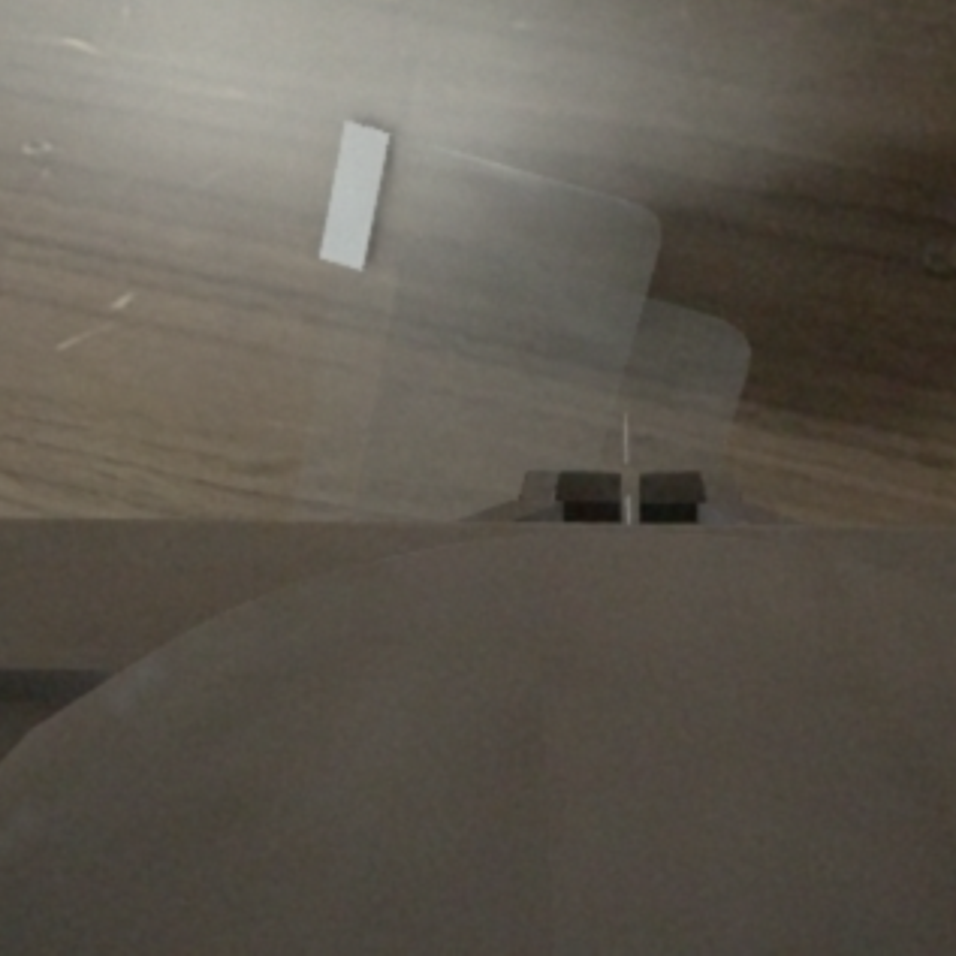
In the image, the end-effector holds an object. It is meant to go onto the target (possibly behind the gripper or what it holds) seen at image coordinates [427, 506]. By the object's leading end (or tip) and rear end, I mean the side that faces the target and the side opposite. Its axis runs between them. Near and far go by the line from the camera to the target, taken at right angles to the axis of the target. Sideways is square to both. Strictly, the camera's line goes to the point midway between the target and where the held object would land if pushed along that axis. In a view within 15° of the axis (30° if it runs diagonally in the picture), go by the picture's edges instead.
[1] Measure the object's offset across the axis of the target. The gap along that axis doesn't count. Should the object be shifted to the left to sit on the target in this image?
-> Yes
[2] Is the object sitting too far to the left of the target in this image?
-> No
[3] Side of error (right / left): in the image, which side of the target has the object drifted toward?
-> Right
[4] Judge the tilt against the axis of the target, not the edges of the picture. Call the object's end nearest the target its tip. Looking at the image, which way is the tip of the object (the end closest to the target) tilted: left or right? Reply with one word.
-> right
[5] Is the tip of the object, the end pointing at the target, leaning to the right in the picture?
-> Yes
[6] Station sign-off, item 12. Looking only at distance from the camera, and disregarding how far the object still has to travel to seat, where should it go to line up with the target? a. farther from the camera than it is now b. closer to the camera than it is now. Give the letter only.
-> b
